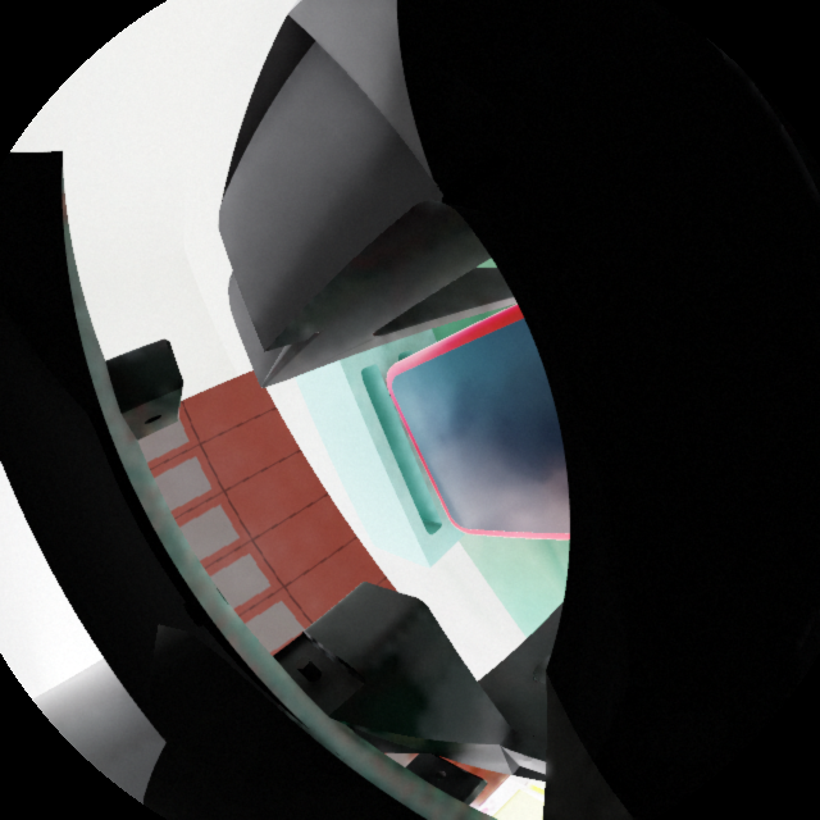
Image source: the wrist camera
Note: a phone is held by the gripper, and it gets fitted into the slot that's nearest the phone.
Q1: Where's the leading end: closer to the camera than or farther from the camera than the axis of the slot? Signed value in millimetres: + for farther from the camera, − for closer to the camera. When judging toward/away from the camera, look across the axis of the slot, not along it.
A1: 7.2

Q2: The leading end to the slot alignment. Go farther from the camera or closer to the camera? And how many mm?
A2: 7.2 mm closer

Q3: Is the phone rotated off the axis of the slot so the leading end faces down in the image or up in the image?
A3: Down

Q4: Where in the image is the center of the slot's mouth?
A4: (404, 456)

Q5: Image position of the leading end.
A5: (423, 455)

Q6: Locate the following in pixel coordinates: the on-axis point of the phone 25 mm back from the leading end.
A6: (465, 449)

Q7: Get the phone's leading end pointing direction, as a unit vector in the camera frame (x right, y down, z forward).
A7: [-0.62, 0.19, 0.76]

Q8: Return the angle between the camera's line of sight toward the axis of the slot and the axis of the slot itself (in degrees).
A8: 38

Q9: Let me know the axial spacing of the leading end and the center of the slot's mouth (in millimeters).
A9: 5.0

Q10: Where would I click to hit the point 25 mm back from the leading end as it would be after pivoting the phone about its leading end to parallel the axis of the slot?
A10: (466, 455)

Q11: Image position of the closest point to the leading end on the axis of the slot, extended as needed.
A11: (411, 456)

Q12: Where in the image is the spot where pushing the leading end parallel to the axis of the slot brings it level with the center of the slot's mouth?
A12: (416, 455)

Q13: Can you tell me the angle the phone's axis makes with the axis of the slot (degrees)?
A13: 6
